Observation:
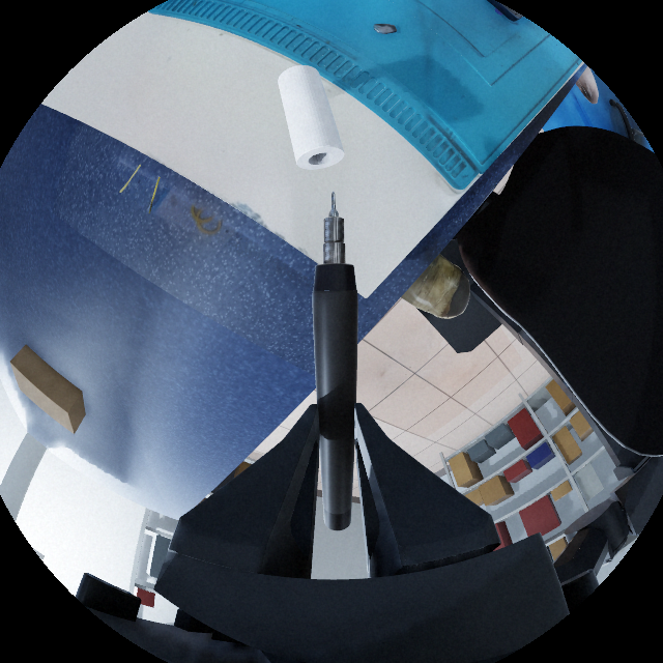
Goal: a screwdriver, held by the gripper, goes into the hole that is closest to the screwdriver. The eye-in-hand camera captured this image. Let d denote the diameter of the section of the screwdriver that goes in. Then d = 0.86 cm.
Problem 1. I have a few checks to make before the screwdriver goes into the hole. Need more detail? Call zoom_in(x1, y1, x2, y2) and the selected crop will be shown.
zoom_in(270, 130, 420, 280)
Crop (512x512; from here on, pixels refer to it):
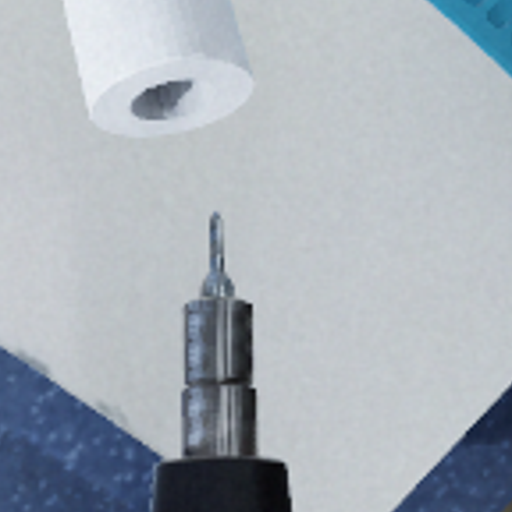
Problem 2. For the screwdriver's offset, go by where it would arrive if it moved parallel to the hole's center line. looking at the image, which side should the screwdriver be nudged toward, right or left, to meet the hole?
left
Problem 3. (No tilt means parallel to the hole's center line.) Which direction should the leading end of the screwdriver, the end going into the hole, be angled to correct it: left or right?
left
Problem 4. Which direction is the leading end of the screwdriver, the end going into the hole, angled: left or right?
right
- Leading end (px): (215, 211)
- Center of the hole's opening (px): (172, 100)
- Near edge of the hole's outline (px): (167, 81)
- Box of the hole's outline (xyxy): [129, 79, 216, 120]
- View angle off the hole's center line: 63°
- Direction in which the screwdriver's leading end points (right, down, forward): [-0.02, -0.98, -0.21]
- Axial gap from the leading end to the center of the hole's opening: 15.8 mm
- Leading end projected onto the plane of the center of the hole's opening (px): (186, 98)
